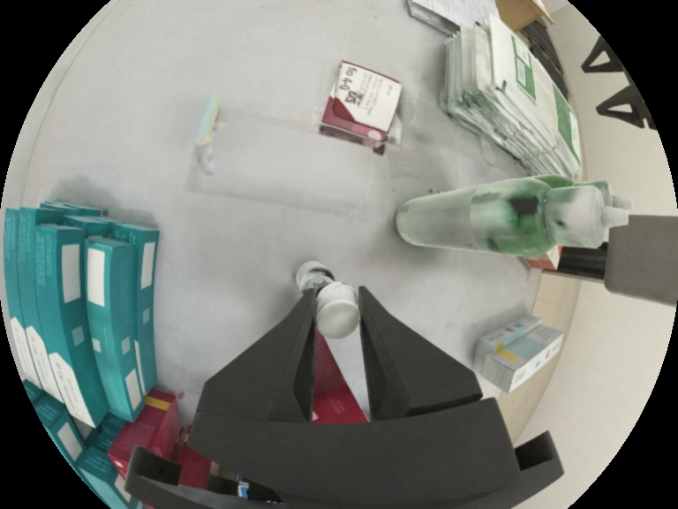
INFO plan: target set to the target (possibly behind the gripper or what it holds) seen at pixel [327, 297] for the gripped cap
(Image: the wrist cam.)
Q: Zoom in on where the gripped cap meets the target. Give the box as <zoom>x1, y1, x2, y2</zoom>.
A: <zoom>300, 260, 400, 360</zoom>
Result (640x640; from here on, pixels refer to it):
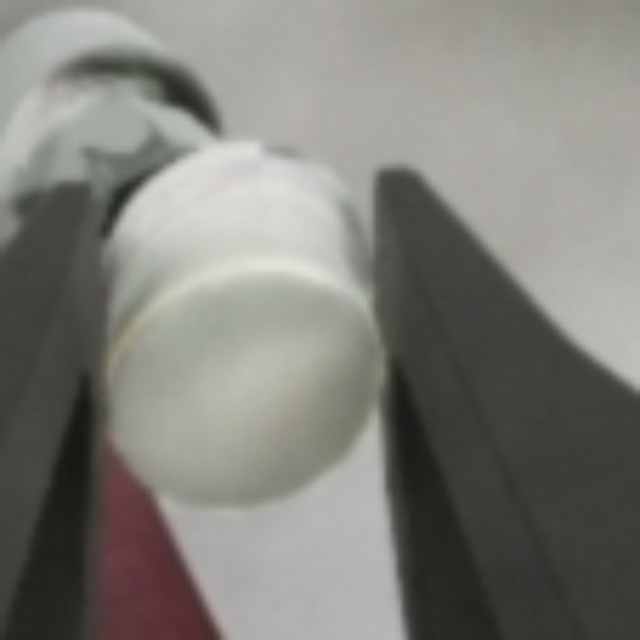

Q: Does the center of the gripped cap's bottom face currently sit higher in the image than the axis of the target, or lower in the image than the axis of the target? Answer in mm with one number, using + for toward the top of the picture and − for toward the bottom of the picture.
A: -0.6

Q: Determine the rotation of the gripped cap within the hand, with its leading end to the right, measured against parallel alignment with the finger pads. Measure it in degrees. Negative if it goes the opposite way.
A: -1

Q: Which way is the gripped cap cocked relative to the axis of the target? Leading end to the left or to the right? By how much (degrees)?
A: 12 degrees right

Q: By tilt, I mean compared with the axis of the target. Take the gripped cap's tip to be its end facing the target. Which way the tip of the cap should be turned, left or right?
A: It should be turned to the left.

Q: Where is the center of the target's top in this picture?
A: (178, 239)

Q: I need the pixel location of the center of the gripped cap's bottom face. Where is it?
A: (233, 261)

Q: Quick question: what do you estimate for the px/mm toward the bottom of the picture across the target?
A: 11.1

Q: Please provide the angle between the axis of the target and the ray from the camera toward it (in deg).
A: 19

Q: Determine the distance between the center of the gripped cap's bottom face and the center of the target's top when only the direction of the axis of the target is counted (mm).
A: 5.8

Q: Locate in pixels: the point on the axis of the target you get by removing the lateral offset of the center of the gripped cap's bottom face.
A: (192, 257)

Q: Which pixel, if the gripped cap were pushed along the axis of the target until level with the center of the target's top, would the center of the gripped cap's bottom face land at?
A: (217, 243)

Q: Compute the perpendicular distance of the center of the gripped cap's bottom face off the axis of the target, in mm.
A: 3.5
